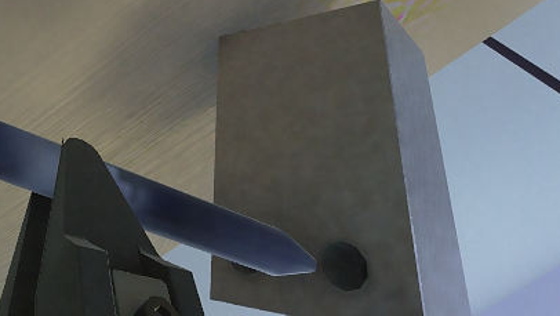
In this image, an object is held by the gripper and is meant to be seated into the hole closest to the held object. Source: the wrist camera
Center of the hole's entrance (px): [343, 265]
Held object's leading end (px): [311, 264]
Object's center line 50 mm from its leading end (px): [152, 206]
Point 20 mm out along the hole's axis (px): [313, 258]
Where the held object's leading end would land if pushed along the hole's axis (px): [337, 270]

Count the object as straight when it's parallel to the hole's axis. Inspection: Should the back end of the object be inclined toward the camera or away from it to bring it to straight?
The back end should be inclined 19.4° toward the camera.

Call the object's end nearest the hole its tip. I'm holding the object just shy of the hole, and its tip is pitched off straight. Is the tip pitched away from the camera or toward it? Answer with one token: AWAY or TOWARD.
TOWARD

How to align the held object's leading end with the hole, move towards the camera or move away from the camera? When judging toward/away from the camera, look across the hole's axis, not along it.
Towards

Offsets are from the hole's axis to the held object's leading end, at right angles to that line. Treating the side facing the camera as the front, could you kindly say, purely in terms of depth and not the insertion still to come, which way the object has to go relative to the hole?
Toward the front

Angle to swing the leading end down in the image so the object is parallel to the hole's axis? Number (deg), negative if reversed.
-5.4
